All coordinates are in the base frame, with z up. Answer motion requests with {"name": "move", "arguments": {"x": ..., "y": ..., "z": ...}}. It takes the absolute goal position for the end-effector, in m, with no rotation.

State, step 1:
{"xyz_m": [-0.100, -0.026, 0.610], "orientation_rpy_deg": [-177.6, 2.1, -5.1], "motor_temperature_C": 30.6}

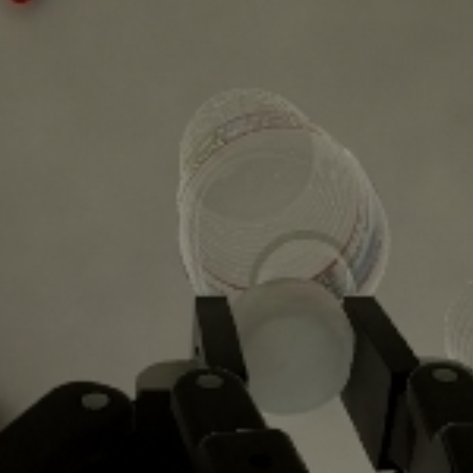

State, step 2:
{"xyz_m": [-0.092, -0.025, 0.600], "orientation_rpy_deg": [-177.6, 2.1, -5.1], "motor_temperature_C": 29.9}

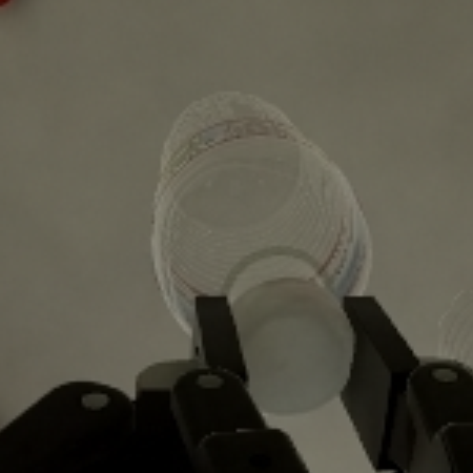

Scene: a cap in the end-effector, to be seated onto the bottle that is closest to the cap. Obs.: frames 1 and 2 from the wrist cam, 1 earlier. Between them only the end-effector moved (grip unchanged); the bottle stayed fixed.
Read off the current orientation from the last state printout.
[-177.6, 2.1, -5.1]
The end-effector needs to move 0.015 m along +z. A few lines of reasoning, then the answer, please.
Now at [-0.092, -0.025, 0.600]
Move by [0.000, 0.000, 0.015]
x: -0.092 + 0.000 = -0.092
y: -0.025 + 0.000 = -0.025
z: 0.600 + 0.015 = 0.615
Answer: {"name": "move", "arguments": {"x": -0.092, "y": -0.025, "z": 0.615}}
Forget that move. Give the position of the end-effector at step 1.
[-0.100, -0.026, 0.610]
